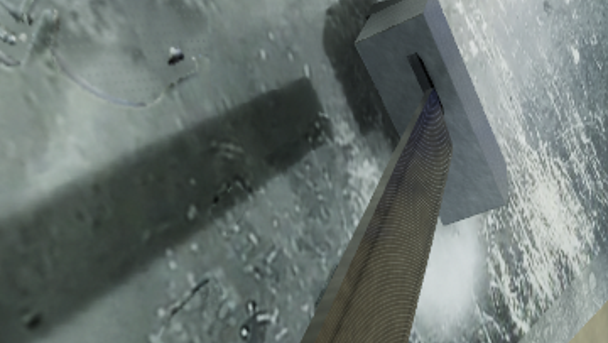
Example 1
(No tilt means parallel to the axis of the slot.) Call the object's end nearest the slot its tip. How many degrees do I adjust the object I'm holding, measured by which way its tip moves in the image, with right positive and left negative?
-2°
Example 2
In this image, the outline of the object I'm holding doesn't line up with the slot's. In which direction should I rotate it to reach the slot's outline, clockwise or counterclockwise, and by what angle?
Counterclockwise, 6°.
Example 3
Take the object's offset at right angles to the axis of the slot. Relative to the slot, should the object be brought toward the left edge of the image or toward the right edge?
It should be brought toward the left edge.
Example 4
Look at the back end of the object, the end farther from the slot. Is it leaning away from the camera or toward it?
Toward it
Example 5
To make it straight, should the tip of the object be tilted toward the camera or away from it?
The tip should be tilted 2° toward the camera.
